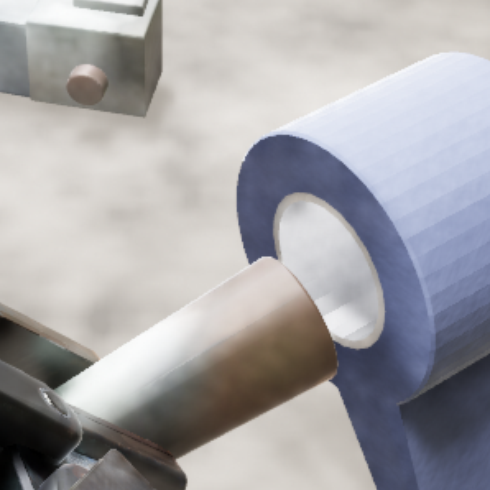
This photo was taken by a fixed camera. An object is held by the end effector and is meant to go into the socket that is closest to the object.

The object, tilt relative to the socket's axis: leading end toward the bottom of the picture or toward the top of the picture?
up
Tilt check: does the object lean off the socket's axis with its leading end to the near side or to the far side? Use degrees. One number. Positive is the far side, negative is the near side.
-12
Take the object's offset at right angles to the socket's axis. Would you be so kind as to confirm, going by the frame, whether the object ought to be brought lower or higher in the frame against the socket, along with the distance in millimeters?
Higher, 4.4 mm
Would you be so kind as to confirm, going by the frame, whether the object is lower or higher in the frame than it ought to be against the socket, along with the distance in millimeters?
Lower, 4.4 mm
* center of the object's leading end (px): (299, 315)
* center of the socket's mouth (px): (327, 271)
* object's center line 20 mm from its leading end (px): (197, 375)
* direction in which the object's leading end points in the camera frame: [0.85, -0.46, 0.25]
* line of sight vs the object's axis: 73 deg
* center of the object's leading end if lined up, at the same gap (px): (288, 291)
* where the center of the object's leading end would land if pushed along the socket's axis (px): (338, 294)
